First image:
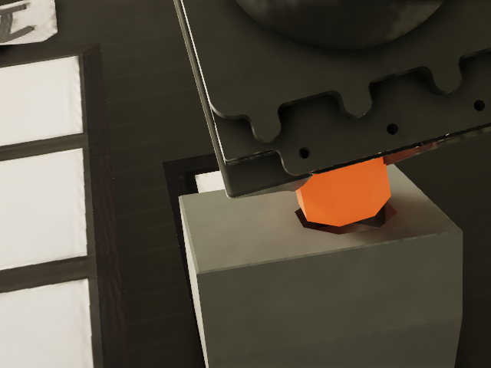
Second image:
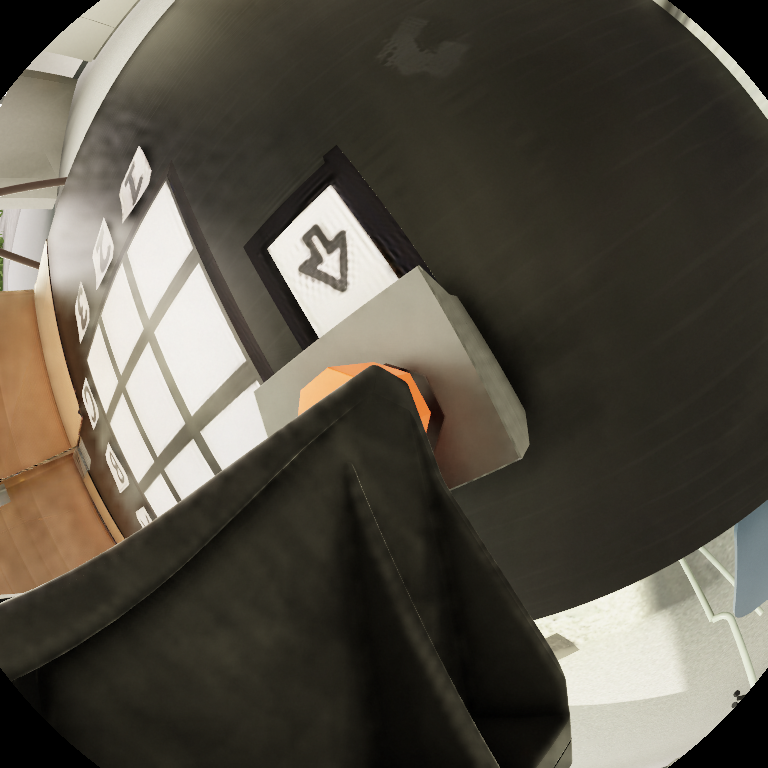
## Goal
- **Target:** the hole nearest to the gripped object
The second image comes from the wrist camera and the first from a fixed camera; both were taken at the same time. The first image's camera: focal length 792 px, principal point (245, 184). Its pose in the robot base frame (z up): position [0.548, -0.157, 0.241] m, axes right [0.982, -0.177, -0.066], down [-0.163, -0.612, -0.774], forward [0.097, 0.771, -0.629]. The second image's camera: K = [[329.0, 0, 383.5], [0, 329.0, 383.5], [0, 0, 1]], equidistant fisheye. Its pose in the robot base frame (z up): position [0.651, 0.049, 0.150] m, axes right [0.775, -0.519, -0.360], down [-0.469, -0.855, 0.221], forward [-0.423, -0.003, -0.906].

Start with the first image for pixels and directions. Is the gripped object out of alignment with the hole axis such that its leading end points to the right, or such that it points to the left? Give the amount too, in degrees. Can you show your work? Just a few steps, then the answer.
Leading end at (344, 200)
10 mm back along its center line: (339, 175)
If it were straight, that would be at (342, 173)
The difference has a component of 3.6 px to the left
At about 3.01 px/mm, that's 3.6 / 3.01 = 1.2 mm
Its tail end leans asin(1.2 / 10) = 7° that way, so its leading end points to the right
Final answer: Right, 7°
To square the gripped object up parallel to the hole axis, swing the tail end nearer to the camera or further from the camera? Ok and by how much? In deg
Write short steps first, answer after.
Leading end at (344, 200)
10 mm back along its center line: (339, 175)
If it were straight, that would be at (342, 173)
The difference has a component of 1.6 px nearer to the camera
At about 1.09 px/mm, that's 1.6 / 1.09 = 1.5 mm
Its tail end leans asin(1.5 / 10) = 9° that way, so its leading end points further from the camera
Final answer: Further, 9°
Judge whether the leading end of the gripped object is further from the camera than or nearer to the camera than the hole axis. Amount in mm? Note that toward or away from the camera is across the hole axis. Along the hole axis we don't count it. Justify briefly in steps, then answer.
The first image: leading end at (344, 200), hole at (345, 212)
The second image: leading end at (382, 415), hole at (389, 420)
Let g be the gap along the axis, d the offset away from the first image's camera, and s the offset to the right in the first image
s ≈ -0.1 mm
In the first image it looks 4.0 mm out along the axis: 0.91 g + 0.41 d = 4.0
In the second image it looks -1.5 mm across the axis (down is positive): -0.99 d - 0.11 s = -1.5
Solving: g = 3.7 mm, d = 1.5 mm
Final answer: Further, 1.5 mm
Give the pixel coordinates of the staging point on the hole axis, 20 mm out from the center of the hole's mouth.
(342, 157)
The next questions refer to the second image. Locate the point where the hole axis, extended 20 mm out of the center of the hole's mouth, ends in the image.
(352, 423)
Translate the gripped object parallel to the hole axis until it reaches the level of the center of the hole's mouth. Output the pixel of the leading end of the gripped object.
(388, 415)
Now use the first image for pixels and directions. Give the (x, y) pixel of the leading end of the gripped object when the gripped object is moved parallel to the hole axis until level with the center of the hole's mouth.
(344, 210)
